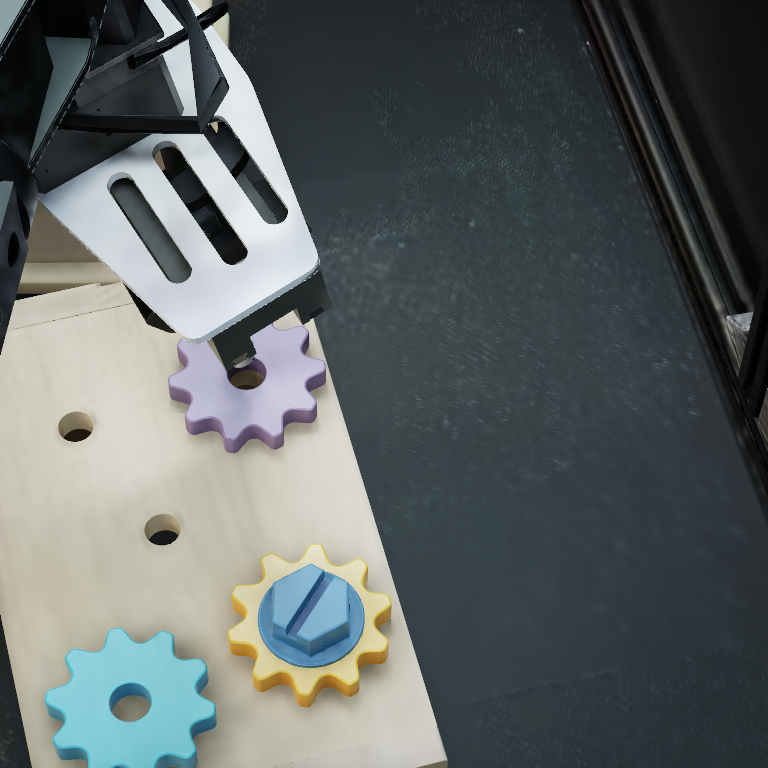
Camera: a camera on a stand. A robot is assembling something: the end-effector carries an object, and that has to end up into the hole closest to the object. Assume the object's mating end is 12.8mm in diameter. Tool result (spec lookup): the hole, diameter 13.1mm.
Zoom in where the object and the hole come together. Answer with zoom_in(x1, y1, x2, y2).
zoom_in(180, 310, 280, 410)
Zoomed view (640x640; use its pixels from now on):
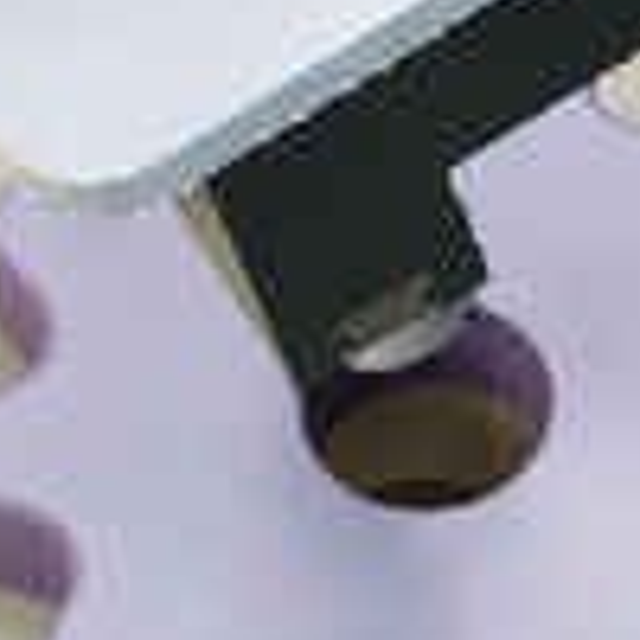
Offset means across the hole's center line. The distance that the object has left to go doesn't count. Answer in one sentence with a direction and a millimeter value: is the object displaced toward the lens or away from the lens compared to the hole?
It is displaced 4 mm away from the lens.
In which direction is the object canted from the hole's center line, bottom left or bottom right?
Right
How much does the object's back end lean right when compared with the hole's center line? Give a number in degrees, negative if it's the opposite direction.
-8.0
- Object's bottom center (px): (382, 273)
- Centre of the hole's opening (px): (427, 402)
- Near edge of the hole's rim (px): (436, 508)
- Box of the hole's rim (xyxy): [304, 299, 550, 508]
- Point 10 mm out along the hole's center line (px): (419, 300)
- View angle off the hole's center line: 32.4°
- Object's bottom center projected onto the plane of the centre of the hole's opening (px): (388, 347)
